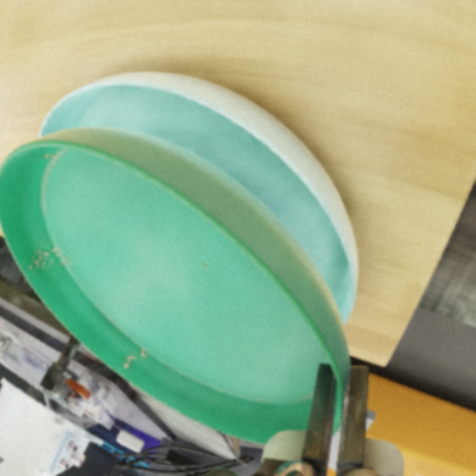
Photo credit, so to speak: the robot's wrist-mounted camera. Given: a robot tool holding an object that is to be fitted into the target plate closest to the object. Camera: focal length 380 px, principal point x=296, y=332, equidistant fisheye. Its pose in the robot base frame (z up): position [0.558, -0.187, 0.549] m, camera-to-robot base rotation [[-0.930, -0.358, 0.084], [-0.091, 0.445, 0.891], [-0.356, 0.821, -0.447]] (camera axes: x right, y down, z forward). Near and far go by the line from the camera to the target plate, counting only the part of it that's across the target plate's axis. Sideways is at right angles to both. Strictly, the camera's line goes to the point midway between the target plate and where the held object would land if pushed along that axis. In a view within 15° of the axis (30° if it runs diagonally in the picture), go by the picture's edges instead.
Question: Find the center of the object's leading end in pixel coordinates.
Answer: x=171, y=296
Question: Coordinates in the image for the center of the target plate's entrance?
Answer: x=173, y=250
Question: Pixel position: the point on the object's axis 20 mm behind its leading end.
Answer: x=146, y=329
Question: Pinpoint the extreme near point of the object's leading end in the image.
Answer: x=257, y=191
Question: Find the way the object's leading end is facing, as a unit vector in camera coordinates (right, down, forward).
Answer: [0.40, -0.75, 0.53]
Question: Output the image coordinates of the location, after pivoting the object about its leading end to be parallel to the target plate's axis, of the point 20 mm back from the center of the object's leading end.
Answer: x=149, y=332
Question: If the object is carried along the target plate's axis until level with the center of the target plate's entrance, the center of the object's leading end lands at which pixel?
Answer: x=196, y=257
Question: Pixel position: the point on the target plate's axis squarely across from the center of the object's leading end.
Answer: x=148, y=288
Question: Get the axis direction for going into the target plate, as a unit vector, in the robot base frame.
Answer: [0.00, 0.00, -1.00]
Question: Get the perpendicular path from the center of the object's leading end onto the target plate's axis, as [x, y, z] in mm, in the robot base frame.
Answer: [13.3, 0.9, 0.0]
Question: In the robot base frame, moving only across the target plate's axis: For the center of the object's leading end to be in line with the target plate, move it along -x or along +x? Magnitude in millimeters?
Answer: +x, 13.3 mm
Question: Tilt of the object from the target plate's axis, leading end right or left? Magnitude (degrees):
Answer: Right, 5.8 degrees
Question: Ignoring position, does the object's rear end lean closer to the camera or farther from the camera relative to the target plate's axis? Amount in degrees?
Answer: Closer, 3.6 degrees
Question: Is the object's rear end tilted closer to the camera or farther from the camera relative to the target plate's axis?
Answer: Closer
